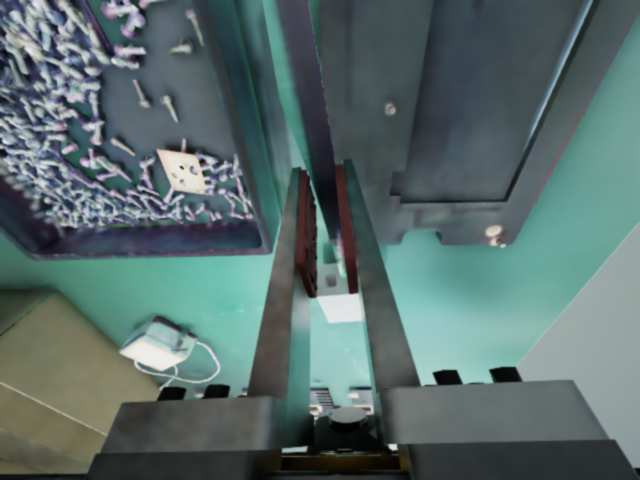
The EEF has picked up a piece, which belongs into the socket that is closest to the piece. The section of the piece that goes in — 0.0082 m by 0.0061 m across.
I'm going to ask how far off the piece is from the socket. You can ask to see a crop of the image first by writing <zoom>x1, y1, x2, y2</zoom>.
<zoom>300, 230, 400, 330</zoom>
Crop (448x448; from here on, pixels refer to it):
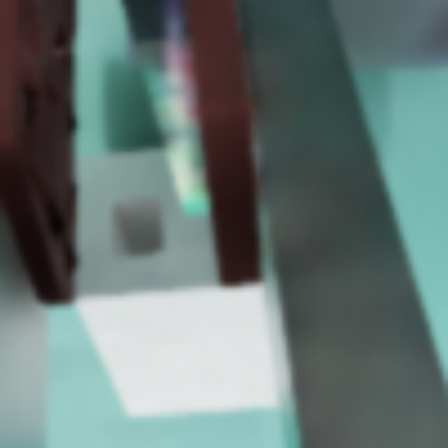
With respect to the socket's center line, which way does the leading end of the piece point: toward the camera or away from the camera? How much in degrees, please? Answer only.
1° toward
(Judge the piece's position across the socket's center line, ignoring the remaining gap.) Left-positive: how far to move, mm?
9.3 mm
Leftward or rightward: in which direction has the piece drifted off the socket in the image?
Rightward
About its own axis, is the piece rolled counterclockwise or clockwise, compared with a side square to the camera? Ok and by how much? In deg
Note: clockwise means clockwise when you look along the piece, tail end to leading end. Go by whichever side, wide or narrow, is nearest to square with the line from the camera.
6° clockwise
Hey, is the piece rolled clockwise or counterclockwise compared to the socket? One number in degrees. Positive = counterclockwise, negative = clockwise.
0
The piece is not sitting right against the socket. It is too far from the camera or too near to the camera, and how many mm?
Too near to the camera, by 4.5 mm.
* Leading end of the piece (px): [195, 187]
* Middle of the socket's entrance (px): [137, 226]
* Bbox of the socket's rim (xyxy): [111, 195, 164, 258]
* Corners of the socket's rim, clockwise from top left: [111, 200], [161, 195], [164, 254], [113, 258]
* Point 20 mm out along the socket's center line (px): [116, 158]
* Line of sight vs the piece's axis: 30°
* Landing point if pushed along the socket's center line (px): [205, 237]
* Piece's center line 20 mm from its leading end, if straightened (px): [178, 106]
